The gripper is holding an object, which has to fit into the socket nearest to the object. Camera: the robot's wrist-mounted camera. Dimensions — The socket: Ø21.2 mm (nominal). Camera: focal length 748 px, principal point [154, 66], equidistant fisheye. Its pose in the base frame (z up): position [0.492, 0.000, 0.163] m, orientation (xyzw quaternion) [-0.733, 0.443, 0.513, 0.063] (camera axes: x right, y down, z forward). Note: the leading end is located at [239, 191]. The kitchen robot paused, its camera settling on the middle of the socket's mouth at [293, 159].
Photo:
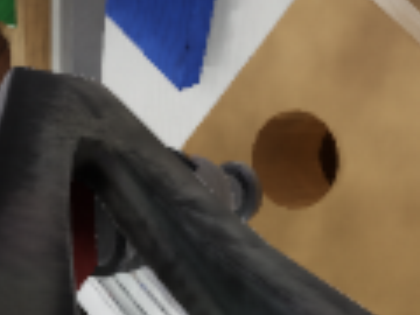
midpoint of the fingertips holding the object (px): [11, 192]
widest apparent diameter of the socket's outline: 100 px
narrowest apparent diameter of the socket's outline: 86 px
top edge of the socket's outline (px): [289, 109]
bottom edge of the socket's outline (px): [297, 209]
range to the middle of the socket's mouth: 15.8 cm
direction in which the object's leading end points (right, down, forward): [0.70, 0.02, 0.71]
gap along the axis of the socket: 17.0 mm
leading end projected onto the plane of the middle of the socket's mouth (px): [283, 186]
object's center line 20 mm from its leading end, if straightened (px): [175, 198]

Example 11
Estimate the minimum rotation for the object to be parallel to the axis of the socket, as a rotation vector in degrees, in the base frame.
[1, 5, -1]

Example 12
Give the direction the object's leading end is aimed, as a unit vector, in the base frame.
[-0.45, -0.03, -0.89]

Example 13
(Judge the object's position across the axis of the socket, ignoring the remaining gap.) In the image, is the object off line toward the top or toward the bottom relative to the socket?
Toward the bottom

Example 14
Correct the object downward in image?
No

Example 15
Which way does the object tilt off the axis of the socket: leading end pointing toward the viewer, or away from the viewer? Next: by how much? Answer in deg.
toward, 5 degrees

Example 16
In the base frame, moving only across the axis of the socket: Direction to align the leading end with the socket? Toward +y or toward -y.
+y

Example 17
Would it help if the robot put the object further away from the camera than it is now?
No

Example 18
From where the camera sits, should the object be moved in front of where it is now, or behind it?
in front
